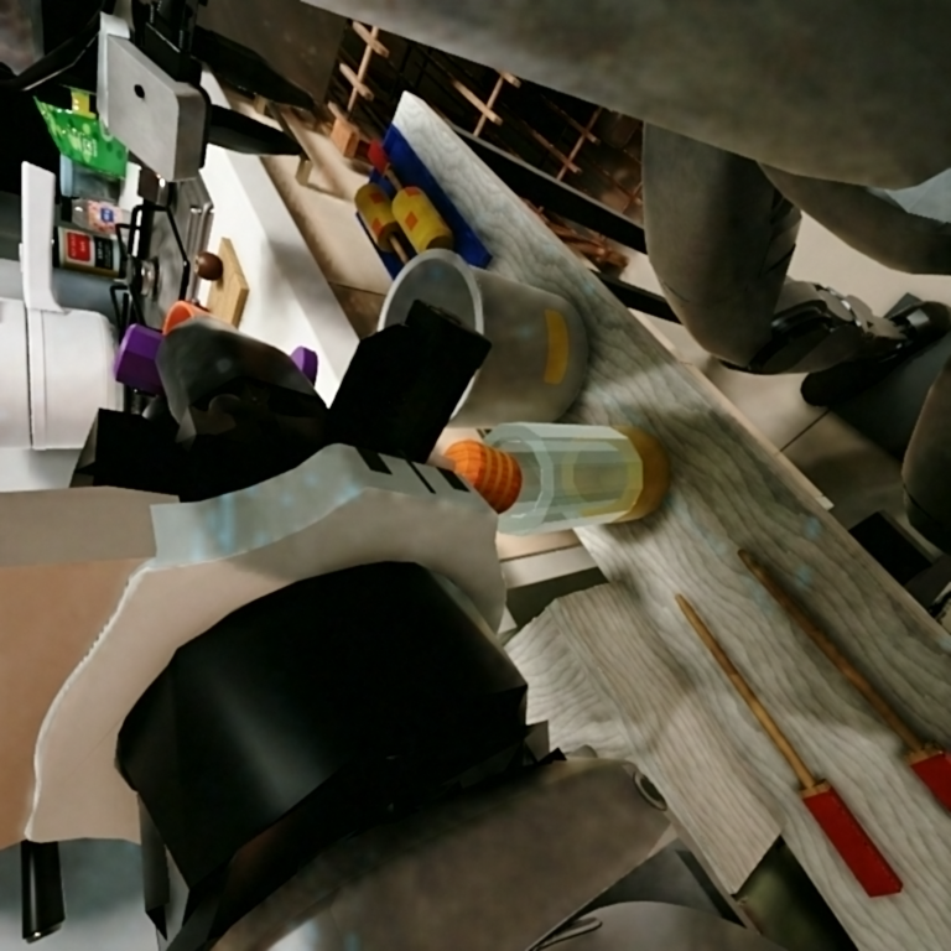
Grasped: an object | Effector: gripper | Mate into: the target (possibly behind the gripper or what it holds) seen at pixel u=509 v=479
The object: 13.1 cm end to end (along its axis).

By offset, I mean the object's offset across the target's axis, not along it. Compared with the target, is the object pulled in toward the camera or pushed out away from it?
Pulled in
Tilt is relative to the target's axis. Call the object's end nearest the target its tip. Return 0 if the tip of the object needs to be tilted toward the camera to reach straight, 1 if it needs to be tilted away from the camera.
1
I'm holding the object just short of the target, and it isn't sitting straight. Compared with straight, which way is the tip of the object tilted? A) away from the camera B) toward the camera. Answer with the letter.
B
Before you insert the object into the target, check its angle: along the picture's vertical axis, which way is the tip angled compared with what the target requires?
Down
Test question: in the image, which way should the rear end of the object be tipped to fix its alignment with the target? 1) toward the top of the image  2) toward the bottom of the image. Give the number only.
2
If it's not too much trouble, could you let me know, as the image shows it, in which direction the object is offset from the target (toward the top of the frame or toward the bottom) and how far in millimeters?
Toward the bottom of the frame, 3 mm
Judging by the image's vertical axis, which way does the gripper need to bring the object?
Up
